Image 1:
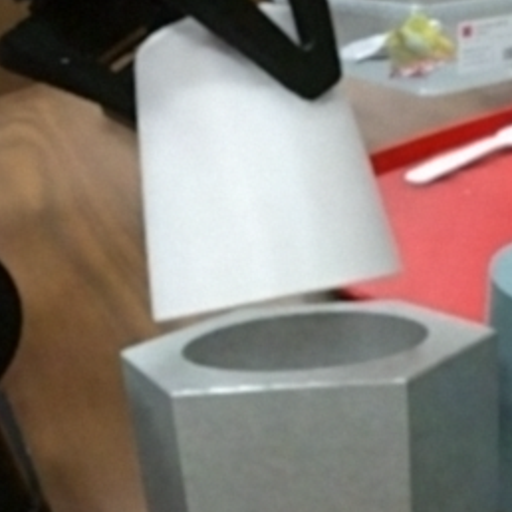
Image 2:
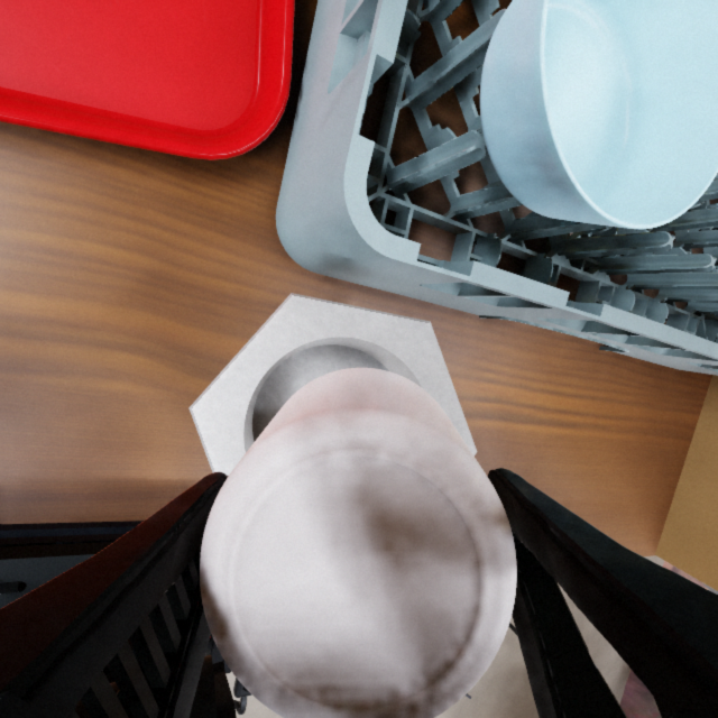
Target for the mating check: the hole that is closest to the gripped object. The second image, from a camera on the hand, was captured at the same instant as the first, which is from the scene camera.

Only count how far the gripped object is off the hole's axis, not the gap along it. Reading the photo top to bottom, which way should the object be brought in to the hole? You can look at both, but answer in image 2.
Toward the top
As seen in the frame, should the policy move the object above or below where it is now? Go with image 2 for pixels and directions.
Above
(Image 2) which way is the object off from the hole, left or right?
right
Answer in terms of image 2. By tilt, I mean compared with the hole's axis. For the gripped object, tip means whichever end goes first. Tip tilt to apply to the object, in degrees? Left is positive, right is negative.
+11°
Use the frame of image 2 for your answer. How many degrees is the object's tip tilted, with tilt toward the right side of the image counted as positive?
11°
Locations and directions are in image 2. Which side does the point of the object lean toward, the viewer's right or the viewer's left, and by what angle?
The viewer's right, 11°
